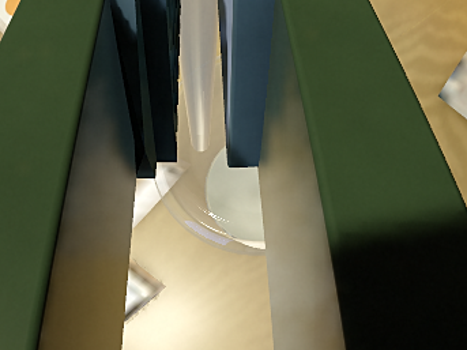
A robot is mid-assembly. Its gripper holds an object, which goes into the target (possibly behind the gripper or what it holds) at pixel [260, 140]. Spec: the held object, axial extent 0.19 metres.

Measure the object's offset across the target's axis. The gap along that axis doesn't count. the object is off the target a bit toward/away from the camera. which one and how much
away, 6 mm

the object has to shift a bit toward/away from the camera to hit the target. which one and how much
toward, 6 mm

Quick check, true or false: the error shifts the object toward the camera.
False

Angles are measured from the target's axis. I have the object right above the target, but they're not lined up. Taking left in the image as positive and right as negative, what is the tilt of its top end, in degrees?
-5°

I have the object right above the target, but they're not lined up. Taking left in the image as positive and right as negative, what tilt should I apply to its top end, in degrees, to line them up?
5°

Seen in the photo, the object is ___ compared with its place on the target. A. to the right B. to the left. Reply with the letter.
B

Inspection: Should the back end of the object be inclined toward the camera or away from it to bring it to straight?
The back end should be inclined 13° away from the camera.

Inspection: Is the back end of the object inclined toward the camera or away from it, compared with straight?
The back end is inclined 13° toward the camera.
